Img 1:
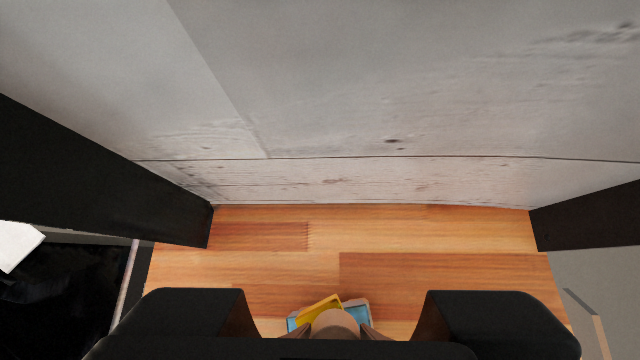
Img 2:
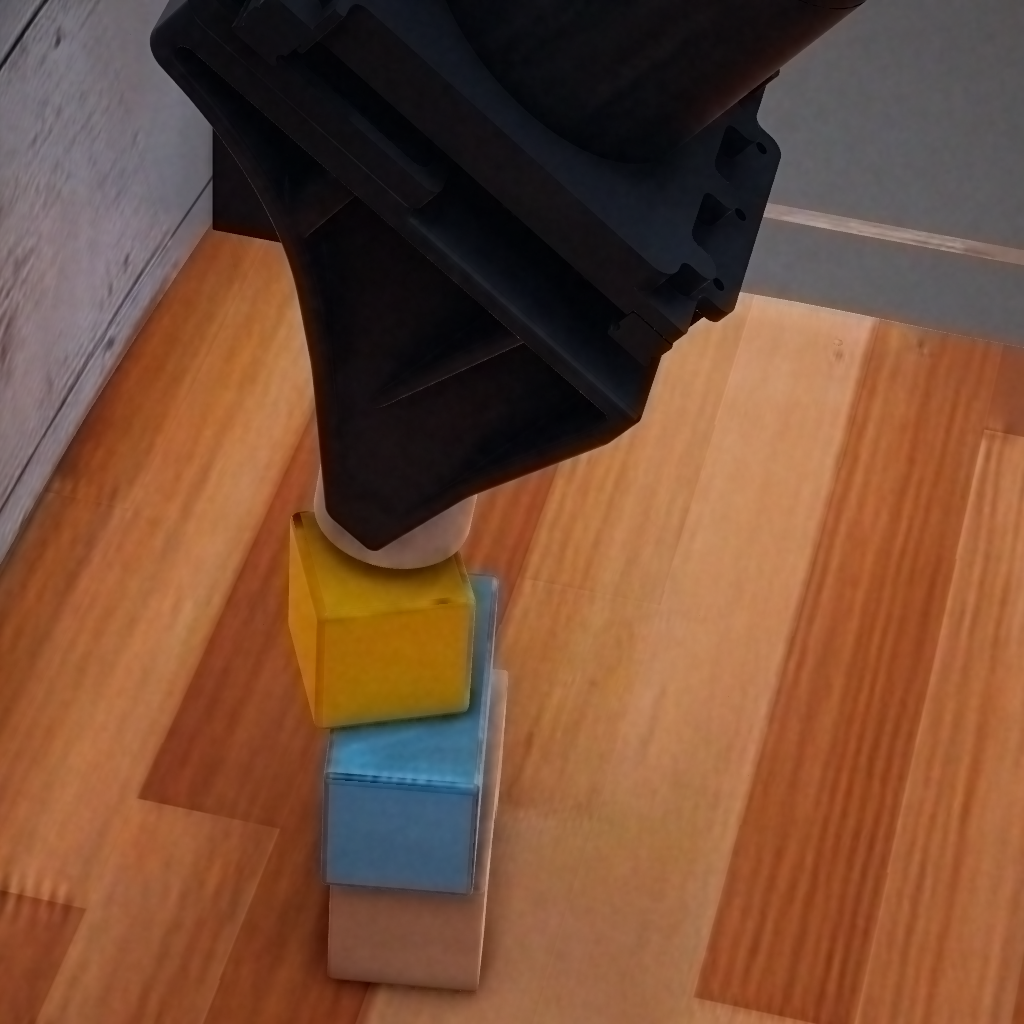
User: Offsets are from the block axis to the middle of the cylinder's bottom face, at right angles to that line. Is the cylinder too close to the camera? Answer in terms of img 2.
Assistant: No.
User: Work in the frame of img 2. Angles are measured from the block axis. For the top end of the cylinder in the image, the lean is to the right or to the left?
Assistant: right
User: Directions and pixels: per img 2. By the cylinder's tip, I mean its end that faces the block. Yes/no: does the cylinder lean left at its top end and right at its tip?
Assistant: no
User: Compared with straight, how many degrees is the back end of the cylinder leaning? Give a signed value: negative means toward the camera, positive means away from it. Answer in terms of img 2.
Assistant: -2°
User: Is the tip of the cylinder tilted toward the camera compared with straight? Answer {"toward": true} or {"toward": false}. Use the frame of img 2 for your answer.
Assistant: {"toward": false}
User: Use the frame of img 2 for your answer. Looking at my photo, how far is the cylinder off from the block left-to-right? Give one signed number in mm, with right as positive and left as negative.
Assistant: +1.4 mm
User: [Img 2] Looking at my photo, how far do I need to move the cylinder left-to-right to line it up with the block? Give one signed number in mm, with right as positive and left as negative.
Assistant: -1.4 mm
